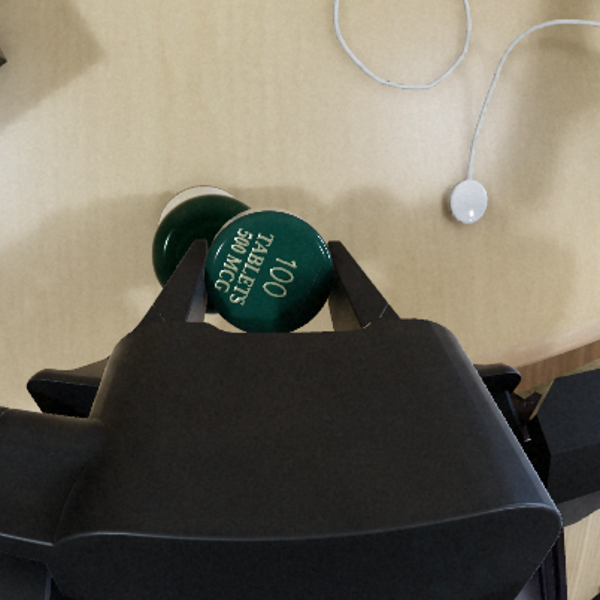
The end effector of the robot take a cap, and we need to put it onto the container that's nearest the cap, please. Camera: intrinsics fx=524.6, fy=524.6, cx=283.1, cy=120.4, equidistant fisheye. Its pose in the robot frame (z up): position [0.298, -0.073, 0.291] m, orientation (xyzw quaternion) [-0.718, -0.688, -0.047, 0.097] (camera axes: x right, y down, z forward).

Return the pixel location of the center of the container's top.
(218, 268)

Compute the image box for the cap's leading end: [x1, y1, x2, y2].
[208, 206, 325, 320]

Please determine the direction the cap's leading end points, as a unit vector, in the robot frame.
[0.00, 0.14, -0.99]

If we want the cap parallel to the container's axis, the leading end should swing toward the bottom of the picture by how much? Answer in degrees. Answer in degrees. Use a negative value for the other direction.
0

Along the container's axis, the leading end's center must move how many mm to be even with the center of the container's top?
Can't tell exactly from nearly end-on: roughly 4 to 24 mm. A side view would help.

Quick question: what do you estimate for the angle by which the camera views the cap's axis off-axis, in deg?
12°

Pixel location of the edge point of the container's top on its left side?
(174, 268)

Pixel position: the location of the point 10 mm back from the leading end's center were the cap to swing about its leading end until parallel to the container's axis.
(272, 270)

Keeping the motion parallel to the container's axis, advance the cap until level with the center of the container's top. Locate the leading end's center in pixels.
(260, 256)

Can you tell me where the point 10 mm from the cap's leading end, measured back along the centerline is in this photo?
(268, 270)

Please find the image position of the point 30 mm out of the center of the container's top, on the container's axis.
(226, 287)

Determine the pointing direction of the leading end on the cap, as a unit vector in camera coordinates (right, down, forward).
[-0.07, 0.07, 1.00]

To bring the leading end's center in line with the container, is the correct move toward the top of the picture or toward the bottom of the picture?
down

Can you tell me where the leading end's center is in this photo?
(267, 264)

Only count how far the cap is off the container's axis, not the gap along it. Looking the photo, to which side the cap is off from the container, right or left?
Right

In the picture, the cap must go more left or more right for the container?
More left

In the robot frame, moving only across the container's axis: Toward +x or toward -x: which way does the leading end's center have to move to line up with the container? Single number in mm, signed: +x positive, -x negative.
3.2

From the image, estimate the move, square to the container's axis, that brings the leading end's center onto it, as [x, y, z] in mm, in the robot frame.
[3.2, -15.5, 0.0]

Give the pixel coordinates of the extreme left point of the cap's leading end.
(208, 264)
